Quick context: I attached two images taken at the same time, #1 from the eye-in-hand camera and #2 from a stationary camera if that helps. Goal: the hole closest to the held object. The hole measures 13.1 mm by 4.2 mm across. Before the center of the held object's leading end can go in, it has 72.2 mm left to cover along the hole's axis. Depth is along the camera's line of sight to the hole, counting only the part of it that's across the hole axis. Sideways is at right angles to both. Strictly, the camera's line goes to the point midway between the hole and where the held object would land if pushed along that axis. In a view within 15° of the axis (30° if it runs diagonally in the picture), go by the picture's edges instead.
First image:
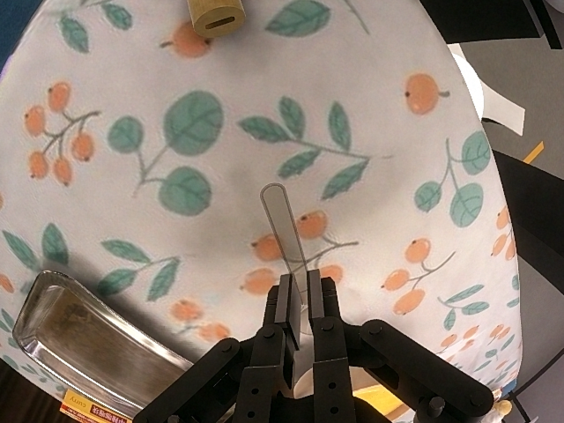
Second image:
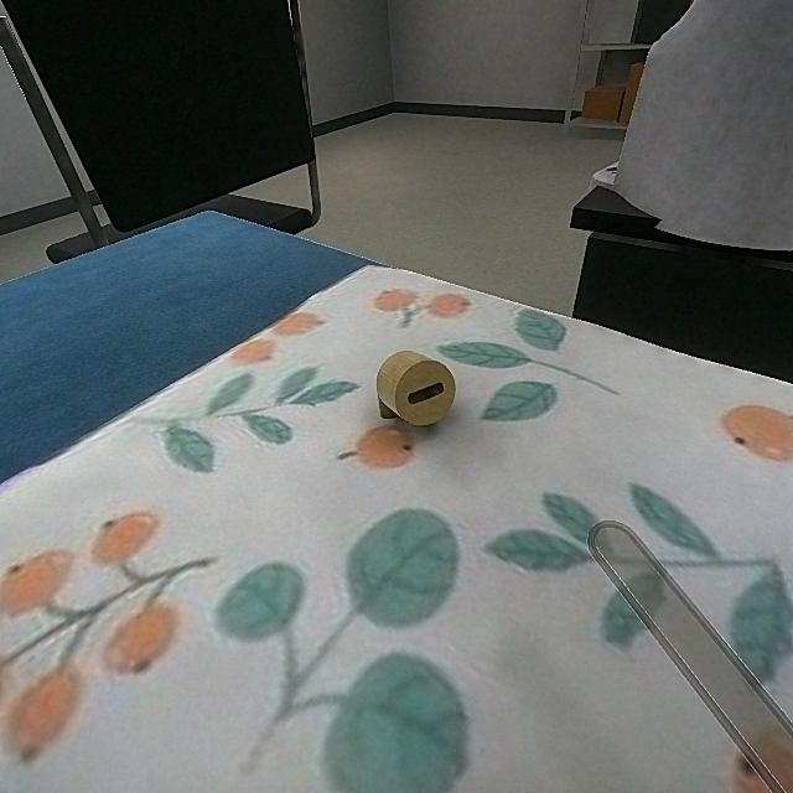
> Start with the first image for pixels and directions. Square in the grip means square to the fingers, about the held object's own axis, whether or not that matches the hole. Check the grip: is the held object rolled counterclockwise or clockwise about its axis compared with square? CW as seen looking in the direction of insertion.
Clockwise
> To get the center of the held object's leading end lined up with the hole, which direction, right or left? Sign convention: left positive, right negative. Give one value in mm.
+1
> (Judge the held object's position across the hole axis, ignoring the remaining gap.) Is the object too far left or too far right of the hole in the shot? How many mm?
Right, 1 mm
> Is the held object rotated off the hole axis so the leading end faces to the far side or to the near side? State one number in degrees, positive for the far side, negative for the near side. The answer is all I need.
-33
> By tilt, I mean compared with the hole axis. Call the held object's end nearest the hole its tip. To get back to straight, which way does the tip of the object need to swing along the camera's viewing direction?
Away from the camera
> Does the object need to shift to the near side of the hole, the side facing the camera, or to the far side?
near
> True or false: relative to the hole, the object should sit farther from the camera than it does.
False
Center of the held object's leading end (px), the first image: (269, 183)
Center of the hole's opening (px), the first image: (219, 22)
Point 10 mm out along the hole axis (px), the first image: (225, 40)
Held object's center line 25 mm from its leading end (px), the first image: (284, 229)
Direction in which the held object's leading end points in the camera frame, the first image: [-0.24, -0.75, -0.61]
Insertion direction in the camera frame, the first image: [-0.29, -0.95, -0.08]
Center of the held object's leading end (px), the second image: (597, 523)
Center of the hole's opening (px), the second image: (426, 393)
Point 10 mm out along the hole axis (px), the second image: (440, 402)
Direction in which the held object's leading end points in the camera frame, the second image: [-0.44, -0.72, 0.54]
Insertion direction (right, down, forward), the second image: [-0.37, -0.27, 0.89]
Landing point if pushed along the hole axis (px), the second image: (431, 411)
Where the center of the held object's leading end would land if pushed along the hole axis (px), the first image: (223, 30)
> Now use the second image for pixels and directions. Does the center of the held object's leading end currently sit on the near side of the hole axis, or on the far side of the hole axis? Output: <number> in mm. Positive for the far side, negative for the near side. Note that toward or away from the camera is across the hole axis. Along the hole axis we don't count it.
+5
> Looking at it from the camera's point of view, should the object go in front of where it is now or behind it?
front
